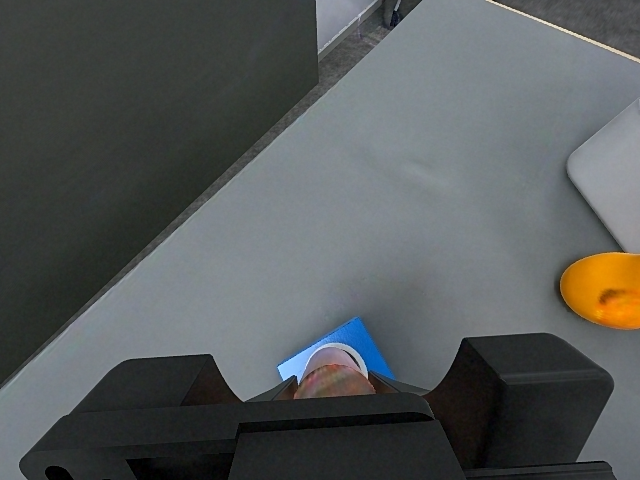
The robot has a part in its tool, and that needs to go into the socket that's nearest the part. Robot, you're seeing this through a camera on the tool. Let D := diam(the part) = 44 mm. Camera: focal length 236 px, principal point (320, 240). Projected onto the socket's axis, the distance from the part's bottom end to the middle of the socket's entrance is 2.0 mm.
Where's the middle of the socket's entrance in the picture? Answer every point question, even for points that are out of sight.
(336, 377)
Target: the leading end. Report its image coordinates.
(331, 374)
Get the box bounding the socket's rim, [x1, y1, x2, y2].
[309, 348, 362, 408]
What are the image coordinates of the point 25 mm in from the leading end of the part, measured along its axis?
(332, 381)
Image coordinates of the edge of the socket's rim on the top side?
(335, 348)
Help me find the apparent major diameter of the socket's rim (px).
60
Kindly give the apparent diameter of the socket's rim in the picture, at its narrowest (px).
52
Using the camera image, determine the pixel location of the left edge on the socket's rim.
(309, 377)
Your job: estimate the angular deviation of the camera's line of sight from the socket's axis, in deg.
11.5
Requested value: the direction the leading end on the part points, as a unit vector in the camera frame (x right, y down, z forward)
[0.02, 0.33, 0.94]
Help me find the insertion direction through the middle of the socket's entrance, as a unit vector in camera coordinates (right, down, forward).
[0.03, 0.32, 0.95]
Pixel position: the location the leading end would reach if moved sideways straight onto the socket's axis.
(336, 377)
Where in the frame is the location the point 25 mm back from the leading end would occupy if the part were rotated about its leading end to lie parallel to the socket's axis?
(331, 382)
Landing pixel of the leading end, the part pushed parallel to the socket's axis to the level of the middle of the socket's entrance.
(331, 374)
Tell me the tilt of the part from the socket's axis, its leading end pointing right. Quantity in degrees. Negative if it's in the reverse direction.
-0.6
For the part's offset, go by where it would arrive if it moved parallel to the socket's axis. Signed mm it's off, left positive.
4 mm
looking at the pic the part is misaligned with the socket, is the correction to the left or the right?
to the right
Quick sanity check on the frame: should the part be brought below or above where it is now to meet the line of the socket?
Below
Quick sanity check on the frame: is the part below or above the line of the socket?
Above
